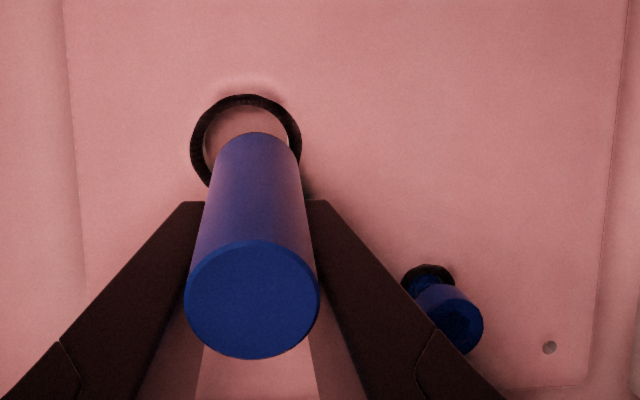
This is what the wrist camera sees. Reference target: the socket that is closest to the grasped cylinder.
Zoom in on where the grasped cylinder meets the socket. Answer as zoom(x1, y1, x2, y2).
zoom(90, 30, 390, 330)
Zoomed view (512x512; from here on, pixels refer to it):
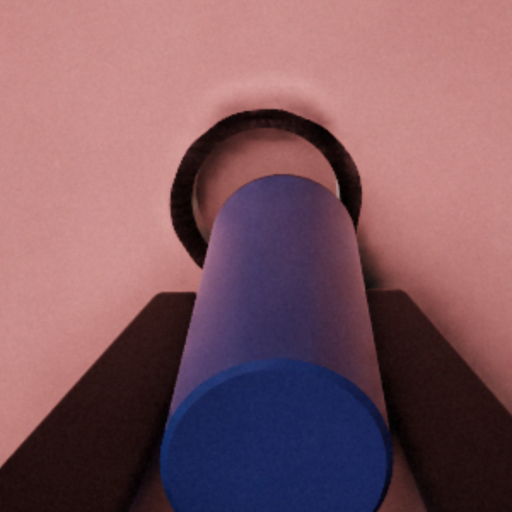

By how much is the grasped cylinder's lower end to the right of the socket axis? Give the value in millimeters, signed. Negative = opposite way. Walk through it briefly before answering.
Leading end at [283, 242], socket at [266, 202]
Gap along the axis ≈ 8.1 mm
Pushed straight in, it lands at [282, 229]
Its miss has a component of 15.6 px right
Scale that way ≈ 8.64 px/mm
Offset = 15.6 / 8.64 = 1.8 mm
Answer: 1.8

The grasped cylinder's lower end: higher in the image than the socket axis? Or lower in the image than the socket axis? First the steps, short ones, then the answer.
Leading end at [283, 242], socket at [266, 202]
Gap along the axis ≈ 8.1 mm
Pushed straight in, it lands at [282, 229]
Its miss has a component of 27.4 px toward the bottom of the picture
Scale that way ≈ 8.49 px/mm
Offset = 27.4 / 8.49 = 3.2 mm
Answer: Lower

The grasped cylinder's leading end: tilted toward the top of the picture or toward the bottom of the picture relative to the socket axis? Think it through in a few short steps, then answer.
Leading end at [283, 242]
30 mm back along its center line: [280, 353]
If it were straight, that would be at [289, 311]
The difference has a component of 42.1 px toward the bottom of the picture
At about 11.55 px/mm, that's 42.1 / 11.55 = 3.6 mm
Its back end leans asin(3.6 / 30) = 7° that way, so its leading end points toward the top of the picture
Answer: Up

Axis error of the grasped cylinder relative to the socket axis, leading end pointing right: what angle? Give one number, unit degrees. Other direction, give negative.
1
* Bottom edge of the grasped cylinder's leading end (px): [285, 309]
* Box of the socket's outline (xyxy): [191, 128, 340, 274]
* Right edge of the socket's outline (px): [340, 201]
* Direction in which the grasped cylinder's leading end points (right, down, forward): [-0.08, -0.35, 0.93]
